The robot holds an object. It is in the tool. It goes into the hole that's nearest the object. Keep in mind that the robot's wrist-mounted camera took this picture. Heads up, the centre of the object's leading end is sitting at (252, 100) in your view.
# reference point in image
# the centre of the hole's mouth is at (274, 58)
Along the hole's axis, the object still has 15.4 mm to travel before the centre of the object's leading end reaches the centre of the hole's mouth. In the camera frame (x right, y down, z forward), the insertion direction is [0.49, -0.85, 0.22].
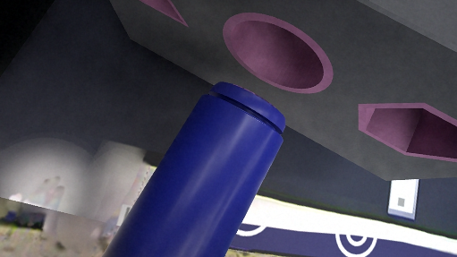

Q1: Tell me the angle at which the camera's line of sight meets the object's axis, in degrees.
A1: 78.3°
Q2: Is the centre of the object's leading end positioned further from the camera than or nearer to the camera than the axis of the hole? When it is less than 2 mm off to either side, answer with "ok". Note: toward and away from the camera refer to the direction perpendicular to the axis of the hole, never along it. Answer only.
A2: Further
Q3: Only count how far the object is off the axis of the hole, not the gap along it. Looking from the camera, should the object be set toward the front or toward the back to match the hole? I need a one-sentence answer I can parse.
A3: It should be set toward the front.
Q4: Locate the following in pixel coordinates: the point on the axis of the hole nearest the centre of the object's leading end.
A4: (253, 95)
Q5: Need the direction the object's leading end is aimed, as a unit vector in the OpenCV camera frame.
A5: [0.49, -0.87, 0.08]
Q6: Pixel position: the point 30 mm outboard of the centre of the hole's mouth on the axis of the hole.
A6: (232, 132)
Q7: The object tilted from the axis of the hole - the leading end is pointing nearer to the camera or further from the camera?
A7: Nearer
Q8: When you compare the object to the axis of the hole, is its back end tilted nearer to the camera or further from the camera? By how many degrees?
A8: Further, 8.0°
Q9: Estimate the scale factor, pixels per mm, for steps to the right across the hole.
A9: 2.9
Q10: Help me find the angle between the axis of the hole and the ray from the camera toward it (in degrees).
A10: 61.0°
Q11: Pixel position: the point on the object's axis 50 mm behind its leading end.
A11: (180, 227)
